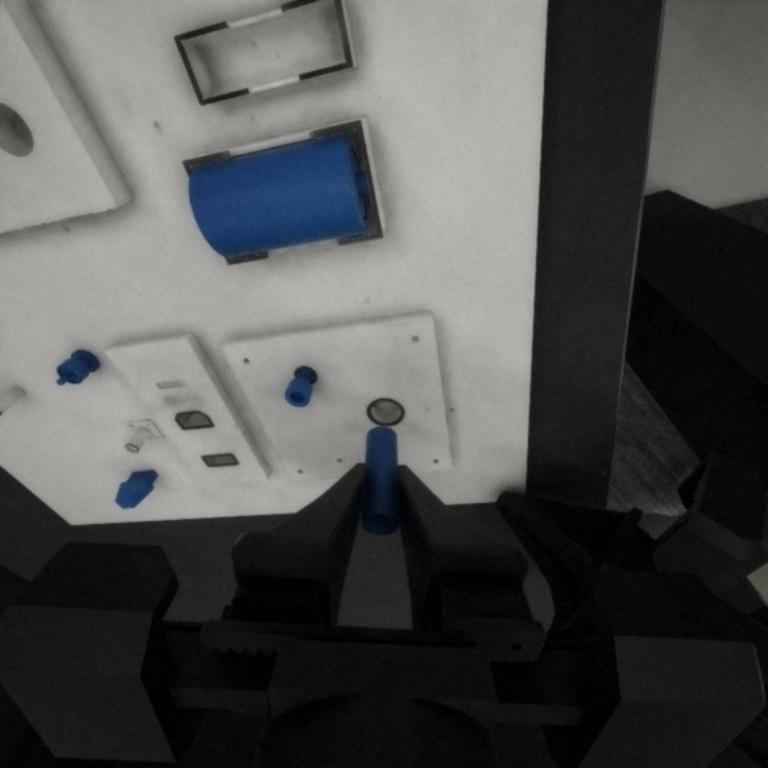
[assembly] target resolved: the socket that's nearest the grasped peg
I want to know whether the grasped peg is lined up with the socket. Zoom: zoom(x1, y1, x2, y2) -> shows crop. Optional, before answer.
zoom(290, 360, 500, 570)
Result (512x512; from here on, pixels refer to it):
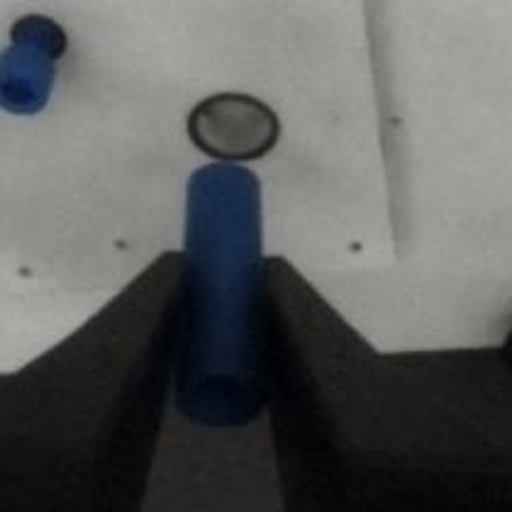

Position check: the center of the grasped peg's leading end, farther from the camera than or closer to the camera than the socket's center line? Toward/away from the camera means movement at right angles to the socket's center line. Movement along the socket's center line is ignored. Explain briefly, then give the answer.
Leading end at (223, 186), socket at (233, 128)
Gap along the axis ≈ 22.1 mm
Pushed straight in, it lands at (230, 117)
Its miss has a component of 10.1 px closer to the camera
Scale that way ≈ 3.19 px/mm
Offset = 10.1 / 3.19 = 3.2 mm
Answer: Closer

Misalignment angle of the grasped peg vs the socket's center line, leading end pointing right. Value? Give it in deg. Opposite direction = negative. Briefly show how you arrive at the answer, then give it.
Leading end at (223, 186)
50 mm back along its center line: (218, 399)
If it were straight, that would be at (202, 396)
The difference has a component of 15.7 px right
At about 5.81 px/mm, that's 15.7 / 5.81 = 2.7 mm
Its rear end leans asin(2.7 / 50) = 3° that way, so its leading end points left
Answer: -3

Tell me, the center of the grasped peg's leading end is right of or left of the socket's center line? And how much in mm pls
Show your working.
Leading end at (223, 186), socket at (233, 128)
Gap along the axis ≈ 22.1 mm
Pushed straight in, it lands at (230, 117)
Its miss has a component of 3.5 px left
Scale that way ≈ 4.3 px/mm
Offset = 3.5 / 4.3 = 0.8 mm
Answer: 0.8 mm left
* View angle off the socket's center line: 42°
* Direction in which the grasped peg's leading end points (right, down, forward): [0.02, -0.63, 0.78]
